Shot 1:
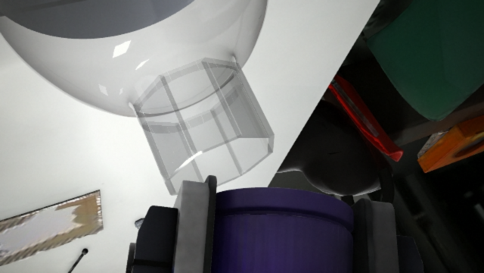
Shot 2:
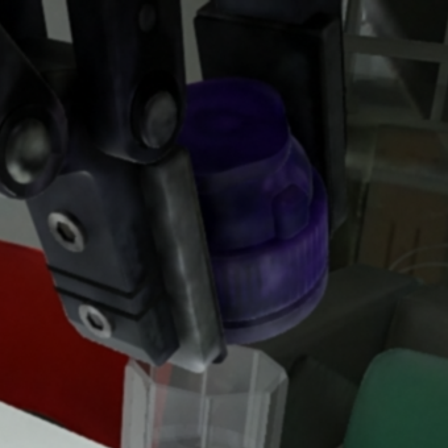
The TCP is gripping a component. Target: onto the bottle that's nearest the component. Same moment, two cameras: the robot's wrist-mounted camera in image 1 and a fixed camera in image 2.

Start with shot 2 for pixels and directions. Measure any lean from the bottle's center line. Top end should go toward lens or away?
away
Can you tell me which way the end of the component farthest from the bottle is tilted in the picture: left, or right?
Left
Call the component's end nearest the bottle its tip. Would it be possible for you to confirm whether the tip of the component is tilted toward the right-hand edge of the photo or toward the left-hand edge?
It is tilted toward the right-hand edge.
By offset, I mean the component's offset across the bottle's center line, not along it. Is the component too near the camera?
No
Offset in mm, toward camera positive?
-6.3 mm
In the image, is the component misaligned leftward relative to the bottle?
No
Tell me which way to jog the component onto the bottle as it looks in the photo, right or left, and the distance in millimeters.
Left, 1.9 millimeters
